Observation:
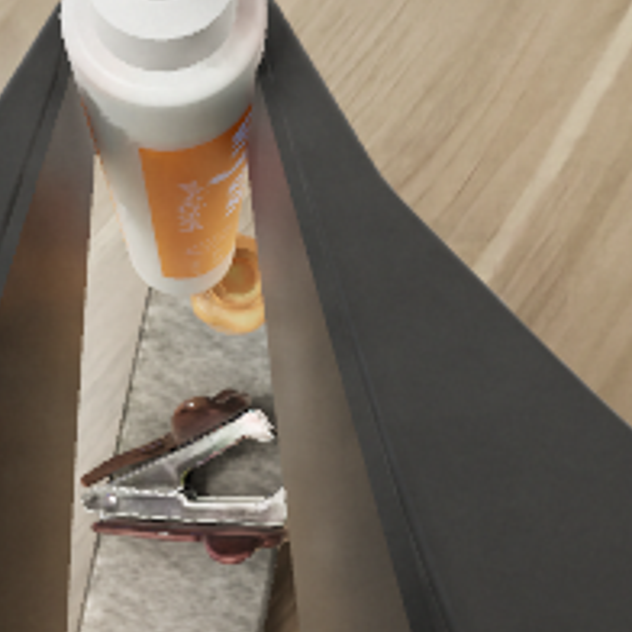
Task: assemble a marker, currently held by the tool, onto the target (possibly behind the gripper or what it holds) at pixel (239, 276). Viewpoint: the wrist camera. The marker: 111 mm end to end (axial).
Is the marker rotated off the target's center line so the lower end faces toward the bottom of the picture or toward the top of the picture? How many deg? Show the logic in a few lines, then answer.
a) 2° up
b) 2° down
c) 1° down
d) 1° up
Lower end at [181, 246]
50 mm back along its center line: [175, 158]
If it were straight, that would be at [172, 170]
The difference has a component of 11.5 px toward the top of the picture
At about 7.81 px/mm, that's 11.5 / 7.81 = 1.5 mm
Its tail end leans asin(1.5 / 50) = 2° that way, so its lower end points toward the bottom of the picture
Final answer: b
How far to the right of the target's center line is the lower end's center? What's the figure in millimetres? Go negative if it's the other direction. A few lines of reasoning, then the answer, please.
Lower end at [181, 246], target at [239, 276]
Gap along the axis ≈ 10.1 mm
Pushed straight on, it lands at [182, 256]
Its miss has a component of 56.0 px to the left
Scale that way ≈ 5.65 px/mm
Offset = 56.0 / 5.65 = 9.9 mm
Final answer: -9.9
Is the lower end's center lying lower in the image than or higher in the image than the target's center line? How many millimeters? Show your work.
Lower end at [181, 246], target at [239, 276]
Gap along the axis ≈ 10.1 mm
Pushed straight on, it lands at [182, 256]
Its miss has a component of 19.6 px toward the top of the picture
Scale that way ≈ 5.41 px/mm
Offset = 19.6 / 5.41 = 3.6 mm
Final answer: 3.6 mm higher
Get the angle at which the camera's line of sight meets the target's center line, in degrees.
9
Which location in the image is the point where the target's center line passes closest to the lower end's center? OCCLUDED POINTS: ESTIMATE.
[241, 266]
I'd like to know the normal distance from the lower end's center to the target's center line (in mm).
10.5
